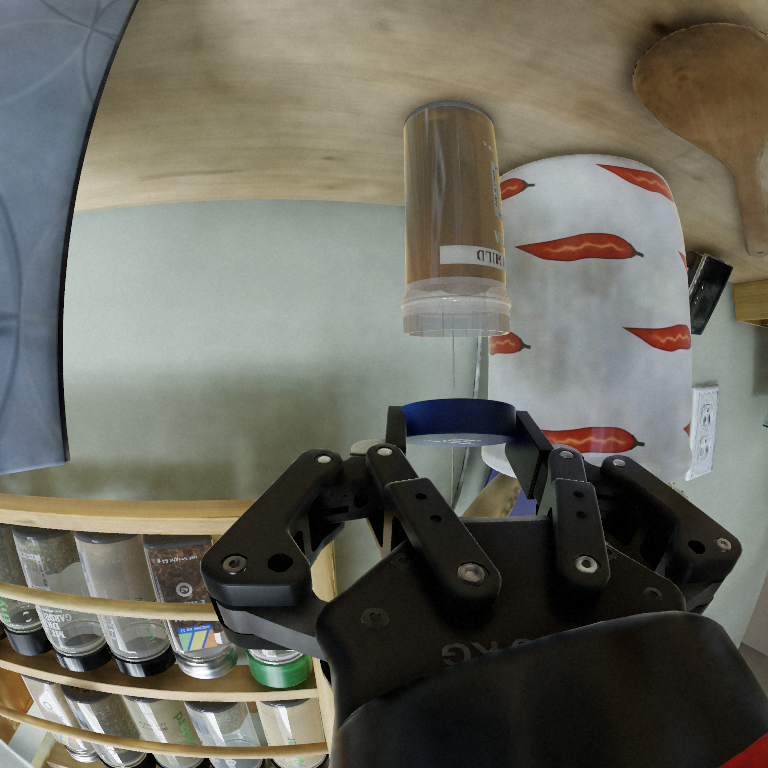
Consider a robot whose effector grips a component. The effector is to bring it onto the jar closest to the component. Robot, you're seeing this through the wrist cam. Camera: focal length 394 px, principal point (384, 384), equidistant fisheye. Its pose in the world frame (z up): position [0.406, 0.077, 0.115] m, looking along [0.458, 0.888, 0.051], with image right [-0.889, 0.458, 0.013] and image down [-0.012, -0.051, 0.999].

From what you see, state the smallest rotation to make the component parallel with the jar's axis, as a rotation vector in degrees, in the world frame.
[-17, 6, 0]
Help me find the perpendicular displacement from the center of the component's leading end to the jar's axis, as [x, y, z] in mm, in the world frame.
[-0.6, -2.5, 0.0]
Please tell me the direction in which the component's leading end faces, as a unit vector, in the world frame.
[0.10, 0.29, -0.95]
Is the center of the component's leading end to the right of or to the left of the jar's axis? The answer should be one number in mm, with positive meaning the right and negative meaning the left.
0.2
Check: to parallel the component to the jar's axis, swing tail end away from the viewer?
Yes
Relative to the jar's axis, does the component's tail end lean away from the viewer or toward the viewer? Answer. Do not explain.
Toward
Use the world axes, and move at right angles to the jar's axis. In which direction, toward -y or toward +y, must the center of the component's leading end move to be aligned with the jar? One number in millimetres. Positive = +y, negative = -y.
-2.5
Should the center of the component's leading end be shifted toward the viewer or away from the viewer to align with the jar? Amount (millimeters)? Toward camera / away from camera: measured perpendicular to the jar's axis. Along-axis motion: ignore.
Can't tell exactly from this view: probably between 13.0 mm toward and 11.0 mm away. A closer look or another angle would help.
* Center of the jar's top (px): (456, 334)
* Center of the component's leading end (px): (457, 411)
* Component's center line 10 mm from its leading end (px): (457, 434)
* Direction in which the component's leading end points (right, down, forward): [0.03, -0.97, 0.26]
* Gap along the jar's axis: 32.6 mm
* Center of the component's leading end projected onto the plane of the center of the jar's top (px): (456, 334)
